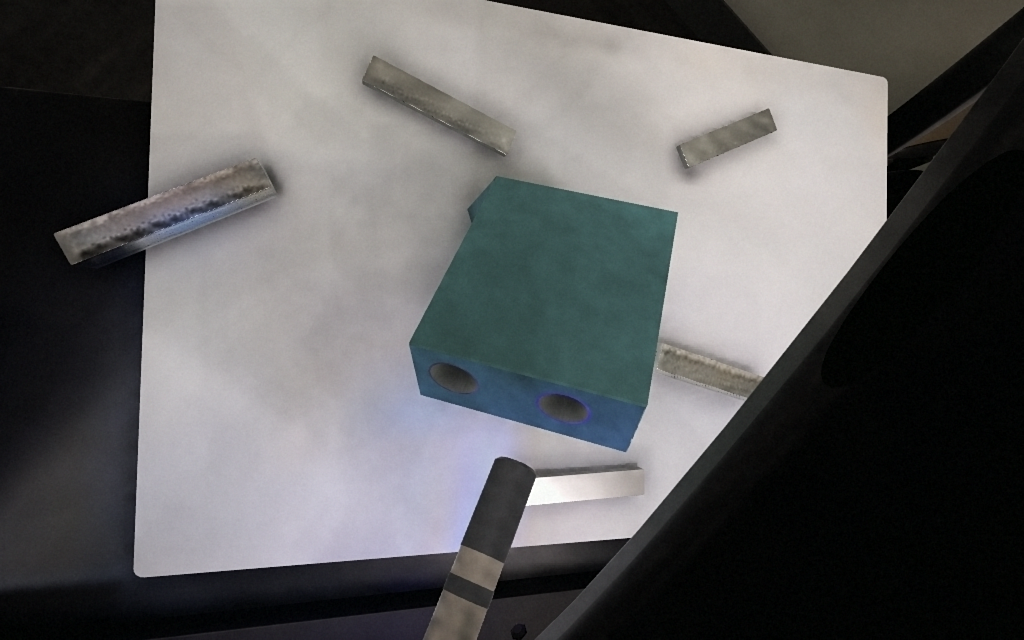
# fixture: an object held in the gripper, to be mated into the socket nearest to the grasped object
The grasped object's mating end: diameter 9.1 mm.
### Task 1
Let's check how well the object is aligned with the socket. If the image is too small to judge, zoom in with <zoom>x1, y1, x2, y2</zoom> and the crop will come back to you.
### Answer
<zoom>380, 290, 710, 620</zoom>
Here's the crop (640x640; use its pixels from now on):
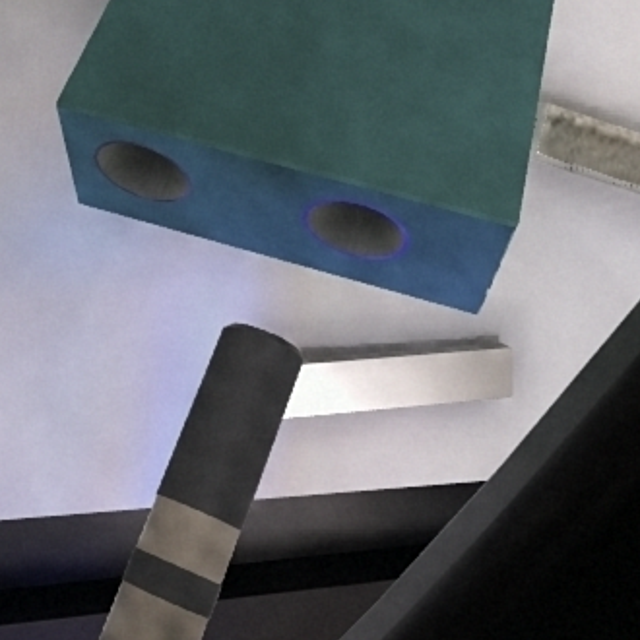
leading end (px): (265, 339)
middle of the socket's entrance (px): (355, 230)
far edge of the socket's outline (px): (347, 252)
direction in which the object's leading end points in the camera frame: [0.37, -0.82, 0.43]
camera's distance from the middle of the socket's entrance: 11.7 cm
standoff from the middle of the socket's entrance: 15 mm
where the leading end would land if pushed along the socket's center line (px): (301, 221)
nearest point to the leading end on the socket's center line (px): (322, 350)
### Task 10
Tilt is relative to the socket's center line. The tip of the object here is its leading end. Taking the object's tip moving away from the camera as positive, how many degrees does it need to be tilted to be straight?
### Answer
11°
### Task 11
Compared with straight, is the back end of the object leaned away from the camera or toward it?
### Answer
Away from the camera
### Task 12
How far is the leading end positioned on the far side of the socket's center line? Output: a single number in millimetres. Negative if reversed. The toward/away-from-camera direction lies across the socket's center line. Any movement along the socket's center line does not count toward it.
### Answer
2
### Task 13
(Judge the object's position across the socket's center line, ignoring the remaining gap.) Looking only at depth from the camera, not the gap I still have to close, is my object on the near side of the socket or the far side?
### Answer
It's on the far side.
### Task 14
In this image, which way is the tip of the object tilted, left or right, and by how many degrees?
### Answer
Right, 4 degrees
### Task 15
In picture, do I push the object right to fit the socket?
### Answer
Yes
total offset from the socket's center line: 6 mm
